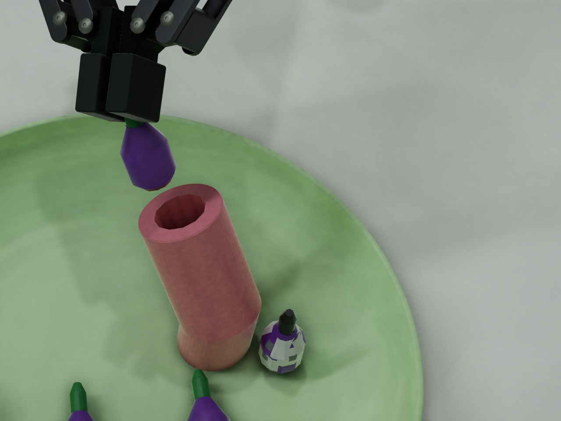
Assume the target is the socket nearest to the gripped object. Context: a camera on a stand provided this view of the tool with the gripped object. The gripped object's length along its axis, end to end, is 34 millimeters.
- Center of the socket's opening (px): [179, 211]
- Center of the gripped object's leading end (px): [156, 180]
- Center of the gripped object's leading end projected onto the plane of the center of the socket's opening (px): [168, 211]
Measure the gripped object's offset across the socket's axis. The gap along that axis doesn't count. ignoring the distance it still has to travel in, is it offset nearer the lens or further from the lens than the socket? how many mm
further from the lens, 2.2 mm
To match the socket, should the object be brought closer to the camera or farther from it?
Closer
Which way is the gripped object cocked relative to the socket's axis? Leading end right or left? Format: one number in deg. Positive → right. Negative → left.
-2
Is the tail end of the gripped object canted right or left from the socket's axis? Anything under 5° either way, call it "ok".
ok
